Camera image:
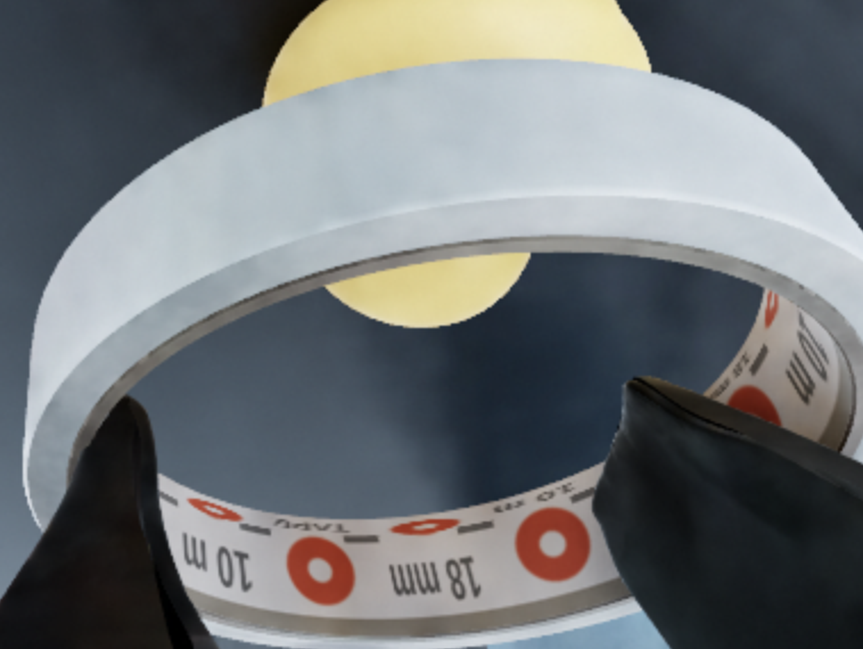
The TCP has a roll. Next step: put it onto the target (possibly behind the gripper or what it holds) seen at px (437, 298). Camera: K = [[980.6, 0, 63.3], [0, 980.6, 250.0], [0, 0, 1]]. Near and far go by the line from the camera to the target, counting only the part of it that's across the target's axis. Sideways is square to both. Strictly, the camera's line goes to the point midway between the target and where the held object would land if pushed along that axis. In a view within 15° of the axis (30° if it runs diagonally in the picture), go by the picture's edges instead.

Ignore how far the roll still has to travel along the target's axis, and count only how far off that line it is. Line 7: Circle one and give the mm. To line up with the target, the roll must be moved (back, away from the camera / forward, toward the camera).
Forward, toward the camera, 7 mm
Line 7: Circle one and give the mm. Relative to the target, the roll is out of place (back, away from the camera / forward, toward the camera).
Back, away from the camera, 7 mm
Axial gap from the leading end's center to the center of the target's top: 2 mm
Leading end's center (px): [401, 360]
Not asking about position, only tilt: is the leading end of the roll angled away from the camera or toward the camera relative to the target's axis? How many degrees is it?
Away, 1 degree
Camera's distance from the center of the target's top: 12.1 cm
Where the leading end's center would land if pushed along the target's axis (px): [397, 343]
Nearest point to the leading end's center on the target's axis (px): [442, 315]
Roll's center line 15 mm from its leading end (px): [429, 470]
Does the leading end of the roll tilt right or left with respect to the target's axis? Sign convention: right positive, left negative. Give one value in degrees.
0
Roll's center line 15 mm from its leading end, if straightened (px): [429, 471]
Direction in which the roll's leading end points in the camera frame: [0.03, -0.72, 0.69]
